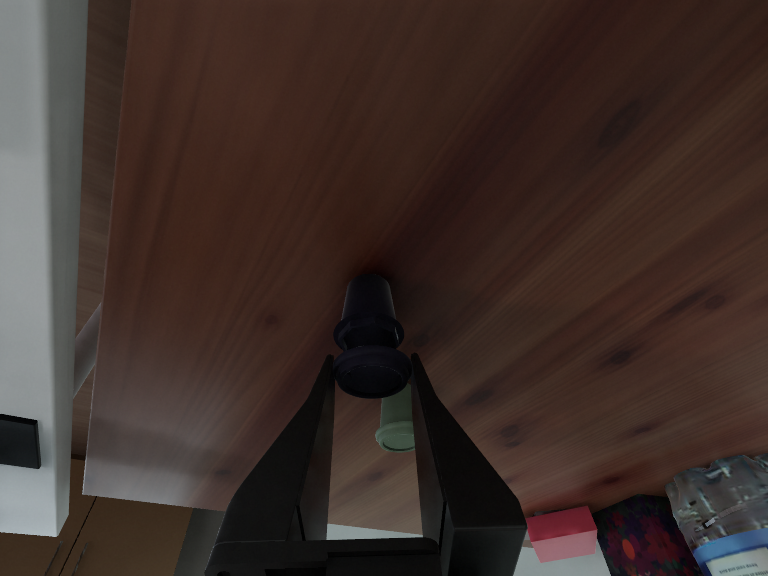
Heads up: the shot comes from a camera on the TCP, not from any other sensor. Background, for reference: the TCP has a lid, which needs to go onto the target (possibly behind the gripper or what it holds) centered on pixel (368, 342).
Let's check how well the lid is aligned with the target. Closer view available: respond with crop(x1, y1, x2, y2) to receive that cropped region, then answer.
crop(310, 290, 440, 420)
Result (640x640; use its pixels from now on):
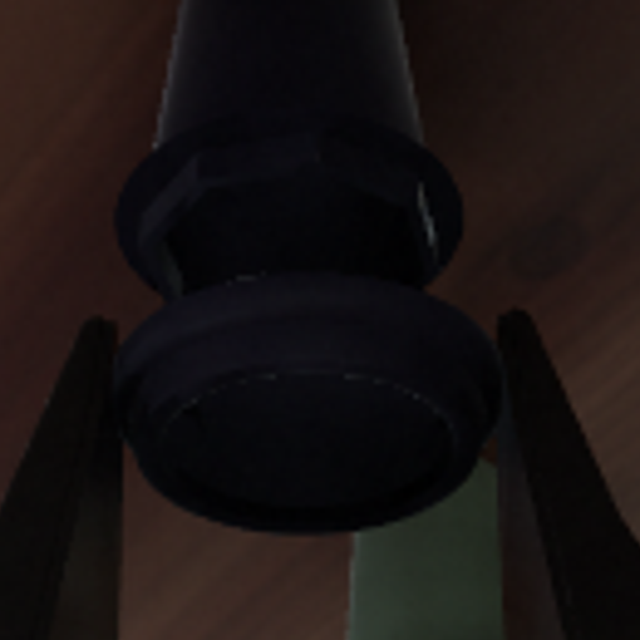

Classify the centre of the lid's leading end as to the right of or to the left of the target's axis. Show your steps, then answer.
Leading end at [307, 384], target at [288, 260]
Gap along the axis ≈ 18.3 mm
Pushed straight on, it lands at [305, 228]
Its miss has a component of 17.1 px to the right
Scale that way ≈ 10.06 px/mm
Offset = 17.1 / 10.06 = 1.7 mm
=> Right

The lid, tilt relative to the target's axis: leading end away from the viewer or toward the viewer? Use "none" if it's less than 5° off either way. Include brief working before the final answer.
If it were straight, the lid would be seen about 56° from end-on
It's seen about 58° from end-on
Its tail end leans 58 - 56 = 2° away from the viewer, so its leading end points toward the viewer
=> none

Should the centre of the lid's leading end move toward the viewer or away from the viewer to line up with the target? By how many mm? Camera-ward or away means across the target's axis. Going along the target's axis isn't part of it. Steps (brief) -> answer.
Leading end at [307, 384], target at [288, 260]
Gap along the axis ≈ 18.3 mm
Pushed straight on, it lands at [305, 228]
Its miss has a component of 32.4 px toward the viewer
Scale that way ≈ 6.32 px/mm
Offset = 32.4 / 6.32 = 5.1 mm
=> Away, 5.1 mm
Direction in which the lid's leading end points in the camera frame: [-0.02, -0.73, 0.69]
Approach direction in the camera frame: [-0.03, -0.69, 0.72]
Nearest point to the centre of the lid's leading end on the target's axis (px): [289, 416]
